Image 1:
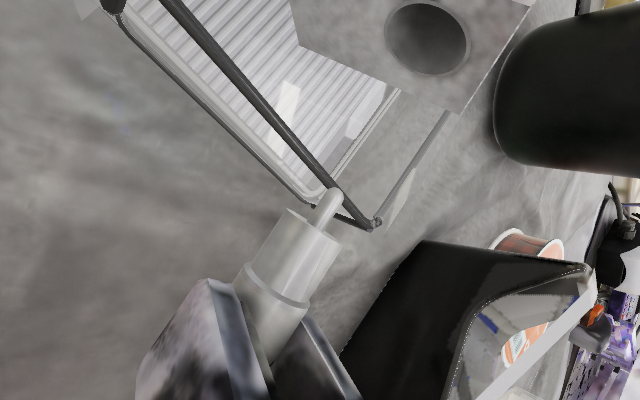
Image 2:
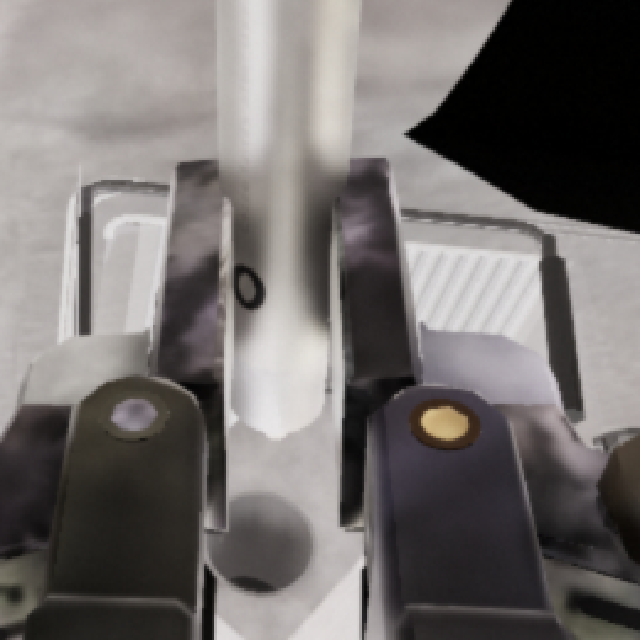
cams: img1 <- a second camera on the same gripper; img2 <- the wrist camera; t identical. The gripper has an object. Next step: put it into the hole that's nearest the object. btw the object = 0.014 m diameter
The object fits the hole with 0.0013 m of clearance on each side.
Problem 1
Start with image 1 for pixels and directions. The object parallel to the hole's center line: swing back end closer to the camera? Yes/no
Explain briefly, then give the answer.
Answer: Leading end at (339, 188)
20 mm back along its center line: (279, 281)
If it were straight, that would be at (279, 285)
The difference has a component of 2.3 px farther from the camera
At about 0.83 px/mm, that's 2.3 / 0.83 = 2.8 mm
Its back end leans asin(2.8 / 20) = 8° that way, so its leading end points closer to the camera
Final answer: Yes
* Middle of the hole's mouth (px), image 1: (424, 42)
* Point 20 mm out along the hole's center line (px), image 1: (376, 120)
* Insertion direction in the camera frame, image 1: [0.52, -0.84, 0.17]
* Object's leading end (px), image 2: (275, 433)
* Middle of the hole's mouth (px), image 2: (259, 542)
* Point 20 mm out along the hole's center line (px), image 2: (270, 483)
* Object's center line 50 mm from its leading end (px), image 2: (284, 147)
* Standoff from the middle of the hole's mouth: 35.2 mm
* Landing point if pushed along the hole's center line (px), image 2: (255, 545)
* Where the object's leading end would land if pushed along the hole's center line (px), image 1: (427, 44)
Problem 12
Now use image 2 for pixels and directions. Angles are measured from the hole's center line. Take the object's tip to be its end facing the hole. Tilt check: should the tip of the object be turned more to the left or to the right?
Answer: left
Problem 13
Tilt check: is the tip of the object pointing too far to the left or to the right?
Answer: right
